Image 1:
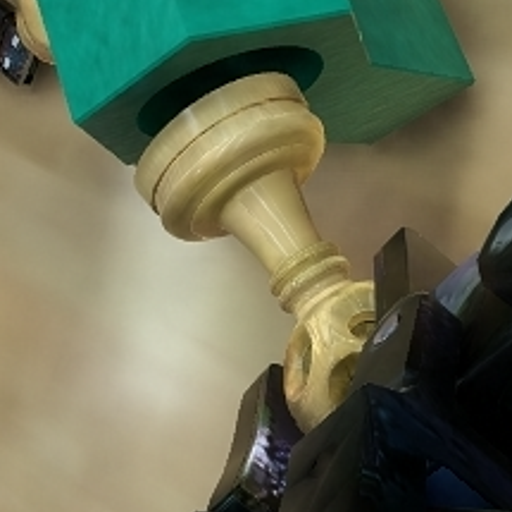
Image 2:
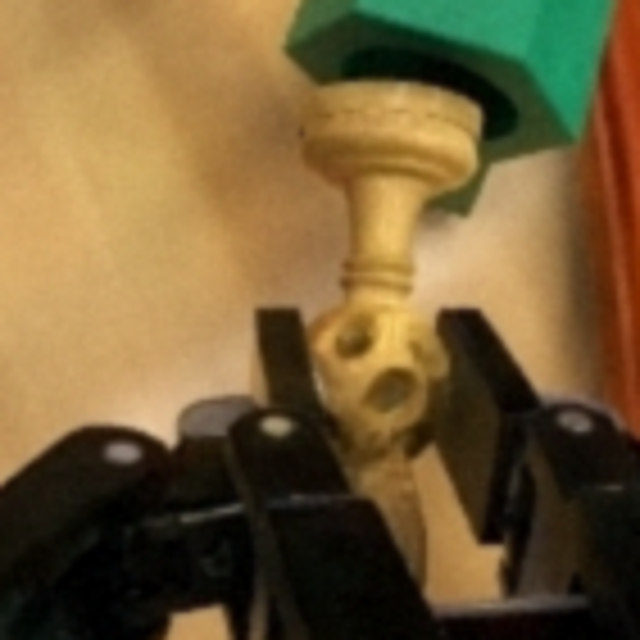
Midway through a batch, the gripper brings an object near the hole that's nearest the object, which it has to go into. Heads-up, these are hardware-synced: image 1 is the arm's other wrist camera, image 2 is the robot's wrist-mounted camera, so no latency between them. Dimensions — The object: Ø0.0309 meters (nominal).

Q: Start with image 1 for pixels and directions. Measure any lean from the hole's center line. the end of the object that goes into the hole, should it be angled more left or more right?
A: right

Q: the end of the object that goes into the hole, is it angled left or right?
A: left

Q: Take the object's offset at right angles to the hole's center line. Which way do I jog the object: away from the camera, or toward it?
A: toward

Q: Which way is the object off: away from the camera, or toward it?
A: away

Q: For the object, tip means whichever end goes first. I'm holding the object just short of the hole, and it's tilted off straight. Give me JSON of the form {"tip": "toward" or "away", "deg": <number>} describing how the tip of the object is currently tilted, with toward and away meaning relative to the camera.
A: {"tip": "away", "deg": 6}

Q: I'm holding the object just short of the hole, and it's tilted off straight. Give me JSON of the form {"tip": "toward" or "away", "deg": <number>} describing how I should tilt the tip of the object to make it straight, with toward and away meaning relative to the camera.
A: {"tip": "toward", "deg": 6}

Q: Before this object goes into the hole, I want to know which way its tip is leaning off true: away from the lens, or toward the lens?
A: Away from the lens

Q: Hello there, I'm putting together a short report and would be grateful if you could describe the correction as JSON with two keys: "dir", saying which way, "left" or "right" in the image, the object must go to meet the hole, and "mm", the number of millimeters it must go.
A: {"dir": "right", "mm": 4.3}

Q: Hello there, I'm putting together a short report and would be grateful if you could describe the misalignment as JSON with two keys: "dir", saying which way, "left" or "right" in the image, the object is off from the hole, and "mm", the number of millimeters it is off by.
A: {"dir": "left", "mm": 4.3}
